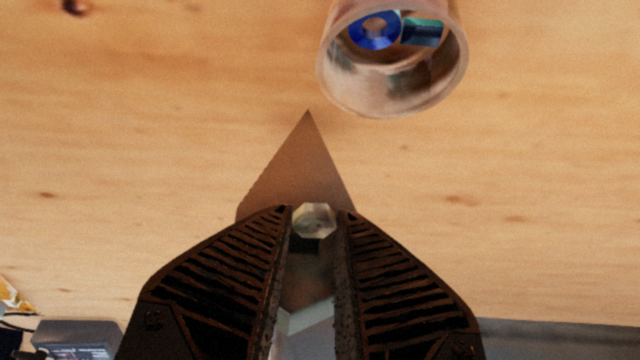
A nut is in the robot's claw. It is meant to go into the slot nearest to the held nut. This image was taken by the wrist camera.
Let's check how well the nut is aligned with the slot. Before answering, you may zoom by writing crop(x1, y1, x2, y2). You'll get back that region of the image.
crop(230, 160, 380, 310)
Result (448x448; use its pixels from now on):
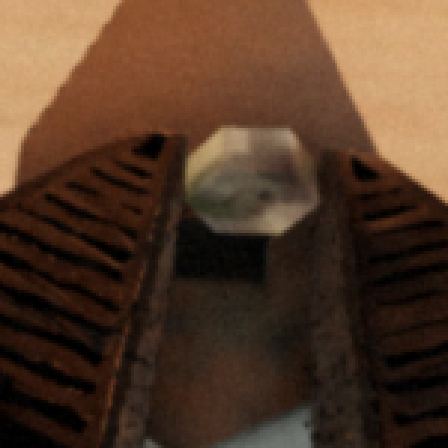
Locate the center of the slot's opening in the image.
[198, 248]
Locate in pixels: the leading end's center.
[246, 212]
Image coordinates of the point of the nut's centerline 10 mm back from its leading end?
[255, 157]
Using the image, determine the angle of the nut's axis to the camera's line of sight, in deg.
32°
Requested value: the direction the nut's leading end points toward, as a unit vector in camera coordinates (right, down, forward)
[-0.10, 0.61, 0.78]
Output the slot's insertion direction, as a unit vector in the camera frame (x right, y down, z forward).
[-0.09, 0.58, 0.81]
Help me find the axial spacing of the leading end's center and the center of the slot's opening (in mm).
5.6 mm
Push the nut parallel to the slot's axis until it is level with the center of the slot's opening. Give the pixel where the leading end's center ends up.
[242, 239]
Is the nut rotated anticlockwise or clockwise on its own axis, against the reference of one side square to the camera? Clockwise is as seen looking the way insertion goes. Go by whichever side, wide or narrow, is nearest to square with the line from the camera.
anticlockwise
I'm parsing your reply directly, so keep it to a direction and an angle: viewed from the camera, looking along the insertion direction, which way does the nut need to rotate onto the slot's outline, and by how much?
clockwise 5°
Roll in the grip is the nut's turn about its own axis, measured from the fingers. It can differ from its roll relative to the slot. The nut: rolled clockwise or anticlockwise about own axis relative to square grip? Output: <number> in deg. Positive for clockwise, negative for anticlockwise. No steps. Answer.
-6
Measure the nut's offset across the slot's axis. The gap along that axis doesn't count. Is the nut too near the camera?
No
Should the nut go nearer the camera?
Yes
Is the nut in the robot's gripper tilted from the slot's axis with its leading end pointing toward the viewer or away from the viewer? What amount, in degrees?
toward, 2°
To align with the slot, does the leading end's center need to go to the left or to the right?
left
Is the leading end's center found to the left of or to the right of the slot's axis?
right
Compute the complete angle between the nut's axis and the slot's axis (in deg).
2°
